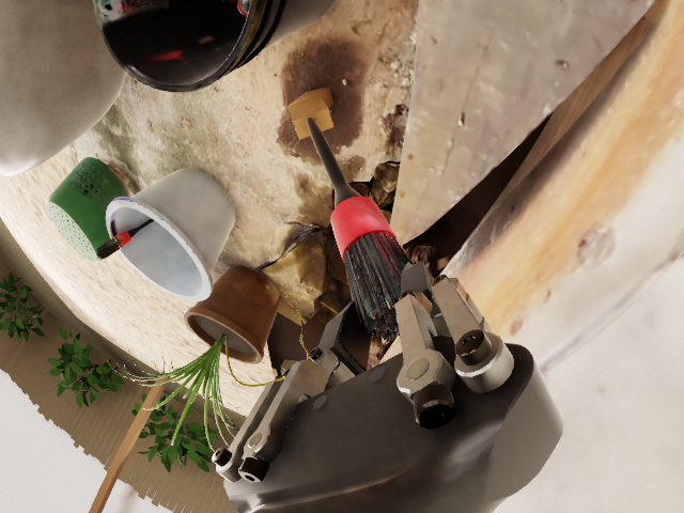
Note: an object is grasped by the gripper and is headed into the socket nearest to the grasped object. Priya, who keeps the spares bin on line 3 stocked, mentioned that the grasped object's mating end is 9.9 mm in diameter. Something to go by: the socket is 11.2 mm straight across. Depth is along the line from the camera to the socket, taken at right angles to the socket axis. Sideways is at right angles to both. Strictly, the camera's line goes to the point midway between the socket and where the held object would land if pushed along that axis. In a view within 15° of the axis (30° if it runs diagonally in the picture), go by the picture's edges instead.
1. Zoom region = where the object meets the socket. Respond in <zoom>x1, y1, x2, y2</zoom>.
<zoom>250, 70, 360, 180</zoom>
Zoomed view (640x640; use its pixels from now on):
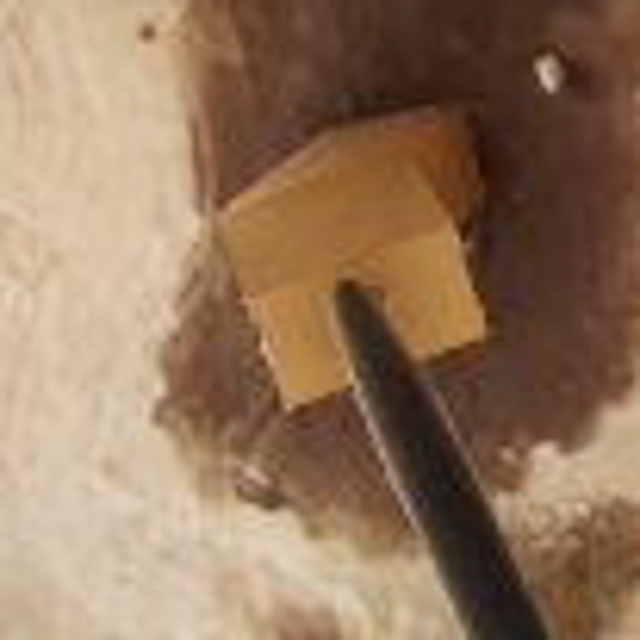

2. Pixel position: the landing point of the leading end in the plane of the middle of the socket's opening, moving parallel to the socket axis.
(340, 279)

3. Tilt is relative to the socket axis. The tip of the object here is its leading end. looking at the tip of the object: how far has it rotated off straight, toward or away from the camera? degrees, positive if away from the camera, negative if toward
-4°

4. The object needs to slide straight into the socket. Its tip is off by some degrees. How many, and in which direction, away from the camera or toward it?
4 degrees, toward the camera.

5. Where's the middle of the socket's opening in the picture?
(359, 313)

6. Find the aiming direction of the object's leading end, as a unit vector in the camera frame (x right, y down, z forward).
[-0.27, -0.74, 0.62]

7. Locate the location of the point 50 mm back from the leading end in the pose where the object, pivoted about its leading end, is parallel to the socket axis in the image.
(403, 408)

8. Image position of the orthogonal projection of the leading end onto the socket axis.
(363, 320)

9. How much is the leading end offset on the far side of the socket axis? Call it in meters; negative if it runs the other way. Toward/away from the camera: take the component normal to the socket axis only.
-0.007

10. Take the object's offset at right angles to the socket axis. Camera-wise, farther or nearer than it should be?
Nearer

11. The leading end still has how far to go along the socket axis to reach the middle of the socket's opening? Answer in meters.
Unclear at this size: about 0.000 to 0.014 m. A closer look would settle it.

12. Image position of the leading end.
(344, 286)
